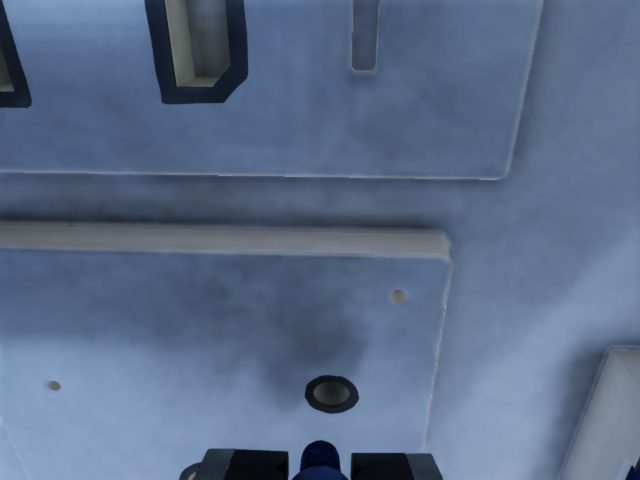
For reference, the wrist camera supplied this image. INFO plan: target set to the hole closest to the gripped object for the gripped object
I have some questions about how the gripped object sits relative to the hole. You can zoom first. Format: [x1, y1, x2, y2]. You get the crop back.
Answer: [260, 330, 410, 480]
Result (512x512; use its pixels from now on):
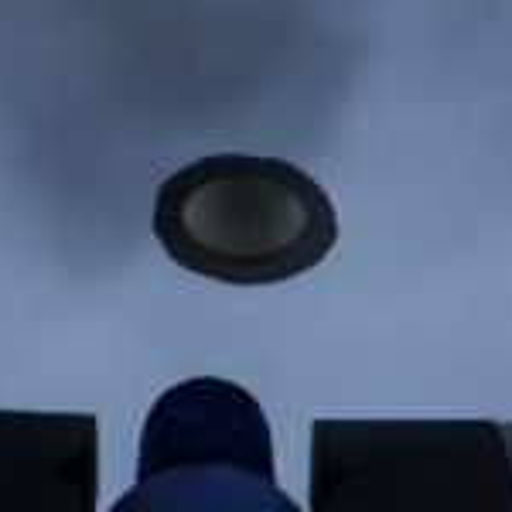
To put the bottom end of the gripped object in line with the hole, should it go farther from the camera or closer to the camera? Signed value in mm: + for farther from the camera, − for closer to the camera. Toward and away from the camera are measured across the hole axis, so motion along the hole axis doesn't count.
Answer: -4.3
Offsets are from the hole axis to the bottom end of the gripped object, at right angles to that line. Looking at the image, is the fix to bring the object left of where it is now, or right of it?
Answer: The fix is to bring it right.
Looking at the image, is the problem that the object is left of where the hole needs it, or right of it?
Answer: It's left of it.
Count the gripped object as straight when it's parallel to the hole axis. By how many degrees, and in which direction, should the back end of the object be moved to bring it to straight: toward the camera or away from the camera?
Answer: 33°, away from the camera
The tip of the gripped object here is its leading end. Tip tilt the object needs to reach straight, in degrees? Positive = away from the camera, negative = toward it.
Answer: -33°
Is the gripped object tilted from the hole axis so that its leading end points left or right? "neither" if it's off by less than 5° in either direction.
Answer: neither
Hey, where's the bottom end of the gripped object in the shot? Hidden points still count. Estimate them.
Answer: (206, 440)
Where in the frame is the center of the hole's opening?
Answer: (244, 221)
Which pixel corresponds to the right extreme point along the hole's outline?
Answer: (307, 225)
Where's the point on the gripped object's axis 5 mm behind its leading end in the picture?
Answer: (204, 472)
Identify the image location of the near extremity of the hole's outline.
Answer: (246, 175)
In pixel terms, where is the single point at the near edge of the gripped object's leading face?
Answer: (209, 372)
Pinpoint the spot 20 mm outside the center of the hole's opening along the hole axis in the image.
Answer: (236, 480)
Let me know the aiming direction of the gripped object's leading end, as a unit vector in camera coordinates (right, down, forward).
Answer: [0.03, 0.09, 1.00]
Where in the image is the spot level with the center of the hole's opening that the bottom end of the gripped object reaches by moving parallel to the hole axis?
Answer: (215, 264)
